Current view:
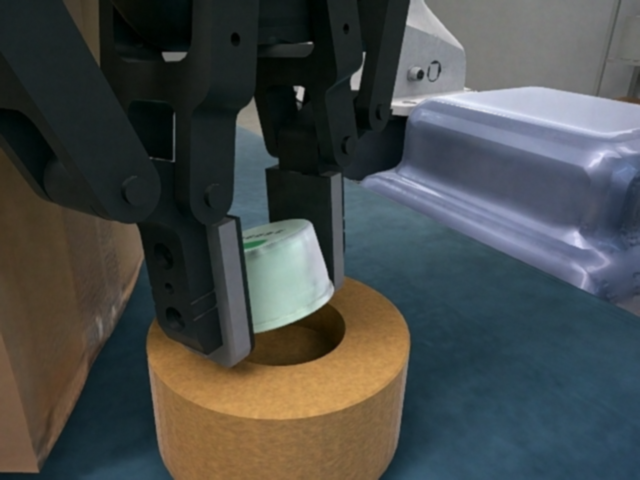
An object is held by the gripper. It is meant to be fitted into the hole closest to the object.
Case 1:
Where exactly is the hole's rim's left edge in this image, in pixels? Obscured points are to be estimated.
(214, 325)
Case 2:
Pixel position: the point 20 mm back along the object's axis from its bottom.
(253, 238)
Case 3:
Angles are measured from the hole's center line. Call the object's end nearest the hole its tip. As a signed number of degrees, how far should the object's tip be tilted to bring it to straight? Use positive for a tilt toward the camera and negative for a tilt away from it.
-13°
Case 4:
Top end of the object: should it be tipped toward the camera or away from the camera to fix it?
toward
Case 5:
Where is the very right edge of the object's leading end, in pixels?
(334, 289)
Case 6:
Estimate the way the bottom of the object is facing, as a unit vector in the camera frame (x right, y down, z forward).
[0.27, 0.94, 0.22]
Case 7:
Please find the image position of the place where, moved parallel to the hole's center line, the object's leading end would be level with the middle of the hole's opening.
(275, 328)
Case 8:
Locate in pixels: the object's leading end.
(275, 306)
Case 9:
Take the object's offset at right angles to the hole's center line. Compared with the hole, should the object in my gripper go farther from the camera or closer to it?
It should go farther from the camera.
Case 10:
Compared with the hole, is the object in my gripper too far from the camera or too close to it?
It's too close to the camera.
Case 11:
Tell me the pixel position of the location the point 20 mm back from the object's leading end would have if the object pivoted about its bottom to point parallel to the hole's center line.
(274, 240)
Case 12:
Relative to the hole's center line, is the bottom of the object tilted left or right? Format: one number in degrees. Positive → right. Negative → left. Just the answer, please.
17
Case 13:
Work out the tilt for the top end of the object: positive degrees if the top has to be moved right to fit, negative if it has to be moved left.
+17°
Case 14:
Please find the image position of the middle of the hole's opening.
(280, 325)
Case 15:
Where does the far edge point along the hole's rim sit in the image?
(280, 291)
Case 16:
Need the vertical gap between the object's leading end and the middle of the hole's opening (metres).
0.0070 m
